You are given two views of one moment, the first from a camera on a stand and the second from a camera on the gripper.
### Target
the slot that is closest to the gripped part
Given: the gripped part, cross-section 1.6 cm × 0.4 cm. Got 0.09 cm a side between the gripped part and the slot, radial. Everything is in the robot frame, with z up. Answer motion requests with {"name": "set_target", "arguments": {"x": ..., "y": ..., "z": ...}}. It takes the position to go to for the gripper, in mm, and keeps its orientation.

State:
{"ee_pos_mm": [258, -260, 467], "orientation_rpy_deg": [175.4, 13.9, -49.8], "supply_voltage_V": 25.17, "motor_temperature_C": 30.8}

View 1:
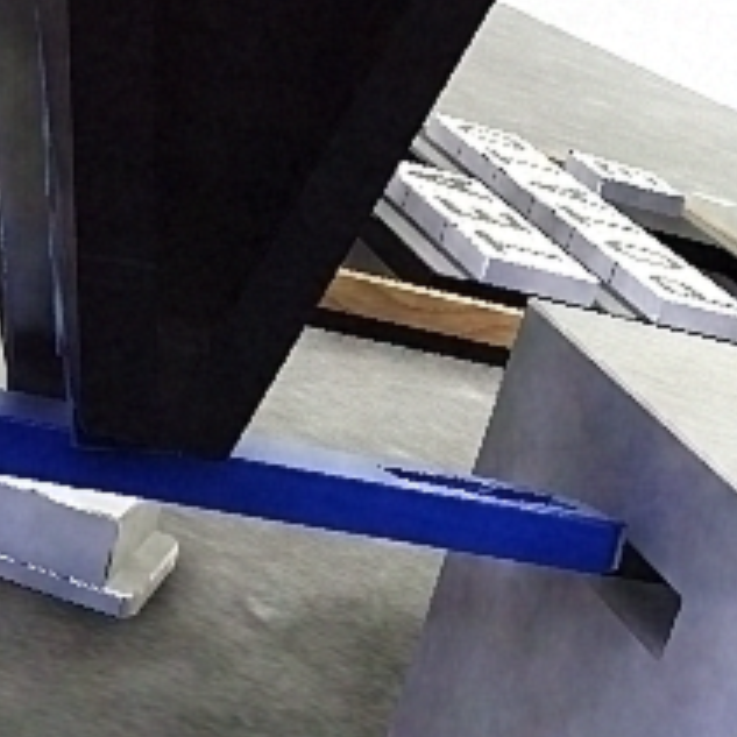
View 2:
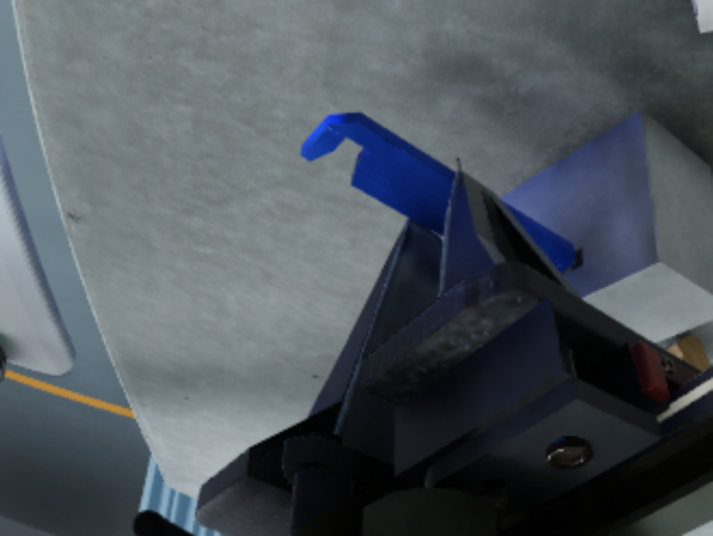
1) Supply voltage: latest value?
25.17 V

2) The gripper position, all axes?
[258, -260, 467]
